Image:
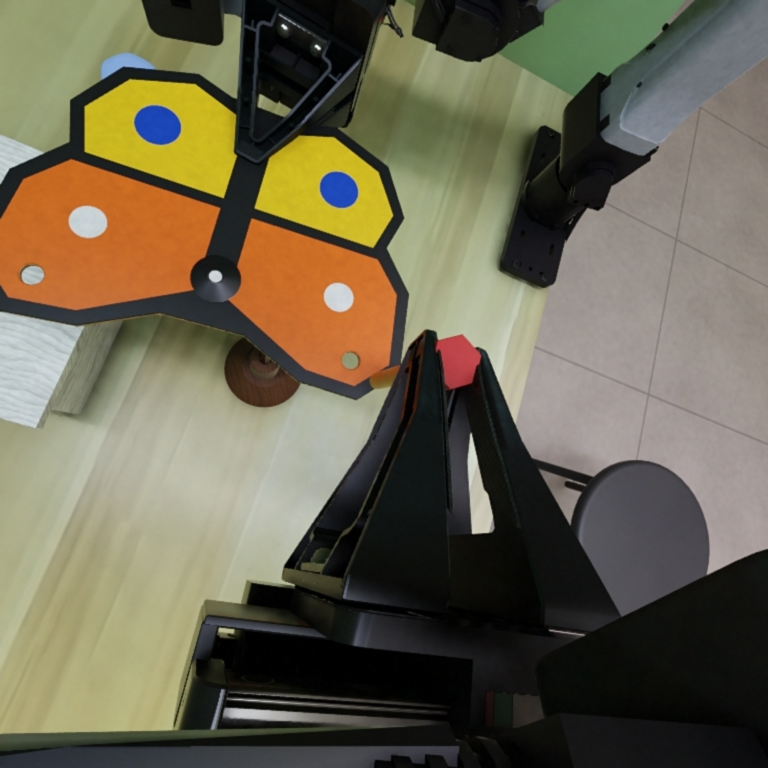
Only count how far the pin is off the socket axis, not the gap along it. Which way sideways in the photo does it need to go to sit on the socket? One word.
left
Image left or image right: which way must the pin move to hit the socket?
Image left
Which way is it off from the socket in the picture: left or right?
Right
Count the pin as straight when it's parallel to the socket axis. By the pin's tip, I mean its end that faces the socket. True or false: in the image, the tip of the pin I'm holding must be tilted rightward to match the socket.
True
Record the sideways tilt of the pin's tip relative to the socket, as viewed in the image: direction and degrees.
Left, 3°
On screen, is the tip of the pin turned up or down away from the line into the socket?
up
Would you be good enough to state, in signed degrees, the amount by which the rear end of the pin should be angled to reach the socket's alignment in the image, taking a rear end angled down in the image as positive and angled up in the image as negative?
-4°
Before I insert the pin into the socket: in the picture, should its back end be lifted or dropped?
Lifted
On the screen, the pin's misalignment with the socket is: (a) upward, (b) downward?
(b) downward
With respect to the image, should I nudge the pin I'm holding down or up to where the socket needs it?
up
